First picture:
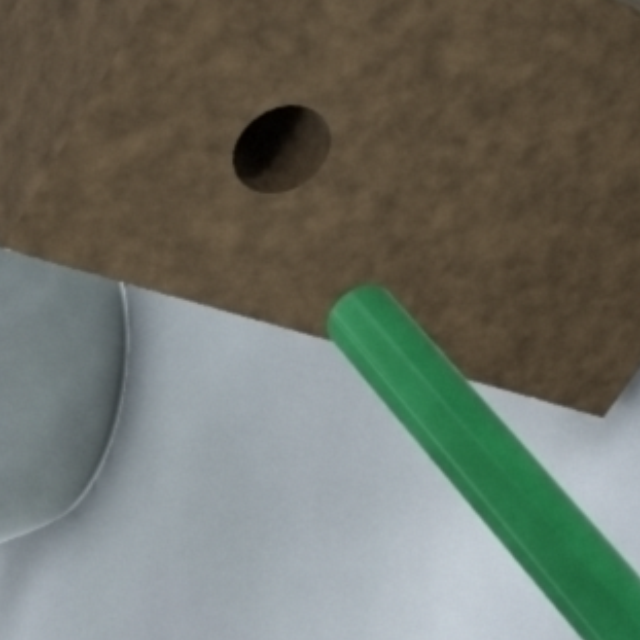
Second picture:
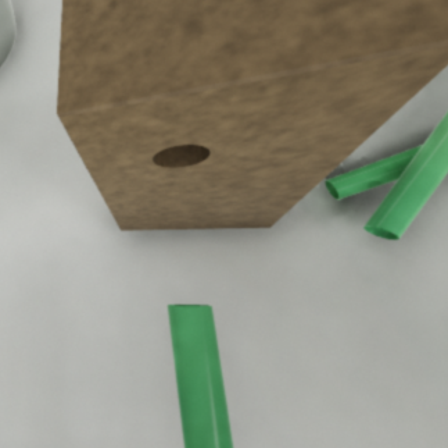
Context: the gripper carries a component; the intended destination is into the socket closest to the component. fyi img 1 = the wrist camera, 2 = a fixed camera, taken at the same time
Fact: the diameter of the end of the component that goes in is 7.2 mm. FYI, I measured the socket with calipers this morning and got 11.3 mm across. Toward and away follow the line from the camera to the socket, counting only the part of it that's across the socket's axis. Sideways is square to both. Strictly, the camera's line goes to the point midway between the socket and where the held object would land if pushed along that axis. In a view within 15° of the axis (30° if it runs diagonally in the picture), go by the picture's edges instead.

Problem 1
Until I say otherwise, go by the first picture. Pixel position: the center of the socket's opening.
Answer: (282, 149)

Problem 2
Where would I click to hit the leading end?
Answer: (360, 316)

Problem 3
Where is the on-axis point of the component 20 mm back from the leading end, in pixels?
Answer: (463, 436)

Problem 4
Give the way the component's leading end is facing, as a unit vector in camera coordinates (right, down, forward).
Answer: [-0.55, -0.56, 0.62]

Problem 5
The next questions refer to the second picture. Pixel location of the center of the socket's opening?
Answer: (180, 157)

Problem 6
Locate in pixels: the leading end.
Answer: (188, 305)

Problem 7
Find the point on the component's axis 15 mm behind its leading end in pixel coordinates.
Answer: (201, 396)

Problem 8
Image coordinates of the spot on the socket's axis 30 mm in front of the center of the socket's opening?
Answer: (190, 295)

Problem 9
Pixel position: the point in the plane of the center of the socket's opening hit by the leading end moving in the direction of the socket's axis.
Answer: (177, 147)

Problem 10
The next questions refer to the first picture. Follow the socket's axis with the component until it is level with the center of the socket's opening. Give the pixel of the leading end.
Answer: (243, 141)

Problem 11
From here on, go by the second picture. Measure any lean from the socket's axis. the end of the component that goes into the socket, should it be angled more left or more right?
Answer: right

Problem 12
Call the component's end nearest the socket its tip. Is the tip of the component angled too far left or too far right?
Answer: Too far left

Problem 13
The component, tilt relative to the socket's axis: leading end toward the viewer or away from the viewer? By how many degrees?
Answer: 4° toward

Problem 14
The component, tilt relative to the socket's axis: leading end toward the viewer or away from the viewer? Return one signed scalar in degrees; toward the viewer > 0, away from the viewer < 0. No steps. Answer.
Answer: +4

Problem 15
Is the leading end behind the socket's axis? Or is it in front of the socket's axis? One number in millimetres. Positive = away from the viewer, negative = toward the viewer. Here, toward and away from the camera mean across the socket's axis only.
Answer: -5

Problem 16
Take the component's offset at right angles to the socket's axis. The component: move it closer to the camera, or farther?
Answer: Farther
